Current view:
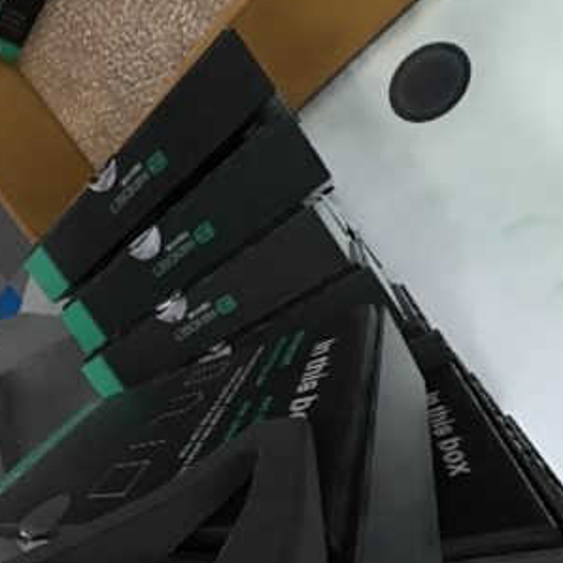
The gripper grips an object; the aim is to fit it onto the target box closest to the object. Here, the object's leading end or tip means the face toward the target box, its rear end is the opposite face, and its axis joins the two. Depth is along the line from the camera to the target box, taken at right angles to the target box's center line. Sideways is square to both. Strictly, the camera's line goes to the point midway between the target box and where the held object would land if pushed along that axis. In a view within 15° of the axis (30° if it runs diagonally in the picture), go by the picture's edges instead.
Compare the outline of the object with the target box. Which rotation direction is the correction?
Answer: Counterclockwise
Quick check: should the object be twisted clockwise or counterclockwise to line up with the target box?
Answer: counterclockwise
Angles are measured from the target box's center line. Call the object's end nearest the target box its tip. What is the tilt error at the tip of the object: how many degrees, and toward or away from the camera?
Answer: 9° toward the camera
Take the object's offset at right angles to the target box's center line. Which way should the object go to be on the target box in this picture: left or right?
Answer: right
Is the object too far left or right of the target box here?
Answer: left
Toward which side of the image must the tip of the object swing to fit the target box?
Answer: Left
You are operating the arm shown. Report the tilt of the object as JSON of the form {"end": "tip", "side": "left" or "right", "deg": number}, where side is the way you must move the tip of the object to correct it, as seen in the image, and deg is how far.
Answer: {"end": "tip", "side": "left", "deg": 2}
